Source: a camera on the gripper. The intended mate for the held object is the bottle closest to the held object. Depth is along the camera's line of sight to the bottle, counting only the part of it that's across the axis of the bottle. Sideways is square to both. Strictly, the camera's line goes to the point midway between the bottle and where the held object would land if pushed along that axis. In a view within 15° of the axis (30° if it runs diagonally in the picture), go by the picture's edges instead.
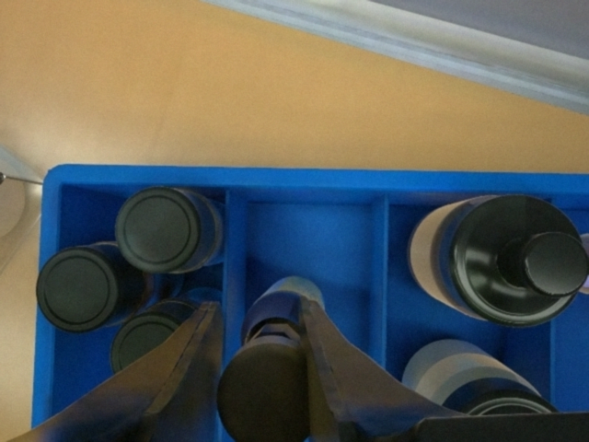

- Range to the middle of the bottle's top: 17.2 cm
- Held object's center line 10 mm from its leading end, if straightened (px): [267, 394]
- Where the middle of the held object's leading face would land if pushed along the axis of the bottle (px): [280, 359]
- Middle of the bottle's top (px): [272, 360]

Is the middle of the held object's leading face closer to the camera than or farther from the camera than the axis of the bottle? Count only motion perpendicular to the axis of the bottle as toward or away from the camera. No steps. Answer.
Closer

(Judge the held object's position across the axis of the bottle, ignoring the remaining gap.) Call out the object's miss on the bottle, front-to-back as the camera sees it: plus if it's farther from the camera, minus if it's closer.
-1.4 mm

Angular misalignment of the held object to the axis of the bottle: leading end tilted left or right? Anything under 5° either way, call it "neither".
neither

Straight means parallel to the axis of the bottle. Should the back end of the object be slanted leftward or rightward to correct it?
It should be slanted leftward.

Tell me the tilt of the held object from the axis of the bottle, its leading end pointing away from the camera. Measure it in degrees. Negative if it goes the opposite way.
6.6

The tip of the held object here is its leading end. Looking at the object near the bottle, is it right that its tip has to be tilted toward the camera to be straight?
Yes
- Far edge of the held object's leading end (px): [254, 429]
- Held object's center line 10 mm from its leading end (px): [270, 390]
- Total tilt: 7.1°
